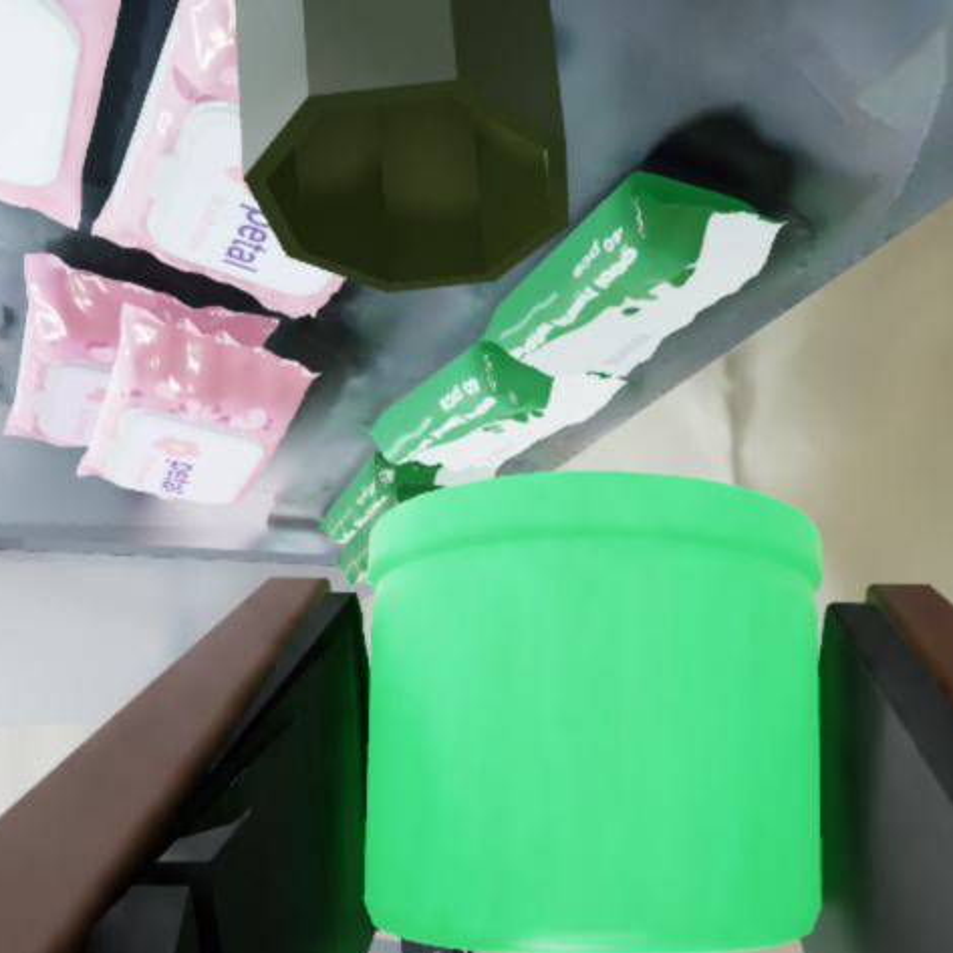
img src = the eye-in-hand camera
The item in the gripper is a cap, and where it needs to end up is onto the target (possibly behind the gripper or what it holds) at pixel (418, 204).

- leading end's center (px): x=593, y=549
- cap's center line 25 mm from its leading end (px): x=590, y=925
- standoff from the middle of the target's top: 2.9 cm
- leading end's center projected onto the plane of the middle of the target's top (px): x=551, y=174
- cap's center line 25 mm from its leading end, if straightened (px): x=635, y=922
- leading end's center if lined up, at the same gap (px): x=449, y=571

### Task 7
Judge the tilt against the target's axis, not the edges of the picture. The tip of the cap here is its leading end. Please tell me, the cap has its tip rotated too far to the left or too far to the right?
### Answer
Too far to the right.

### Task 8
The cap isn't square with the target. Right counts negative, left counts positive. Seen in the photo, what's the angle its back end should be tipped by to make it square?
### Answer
-6.7°

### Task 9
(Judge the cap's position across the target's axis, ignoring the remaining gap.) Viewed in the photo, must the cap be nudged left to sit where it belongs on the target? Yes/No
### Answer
Yes

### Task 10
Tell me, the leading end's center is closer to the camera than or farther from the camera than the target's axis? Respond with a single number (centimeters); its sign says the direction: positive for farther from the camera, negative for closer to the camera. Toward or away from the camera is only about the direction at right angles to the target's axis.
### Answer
-0.2

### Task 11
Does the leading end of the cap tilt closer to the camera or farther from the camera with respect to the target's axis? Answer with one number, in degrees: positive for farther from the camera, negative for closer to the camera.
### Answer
0.9

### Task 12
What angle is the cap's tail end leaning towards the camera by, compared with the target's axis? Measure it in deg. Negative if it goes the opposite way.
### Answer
0.9
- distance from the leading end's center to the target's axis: 1.0 cm
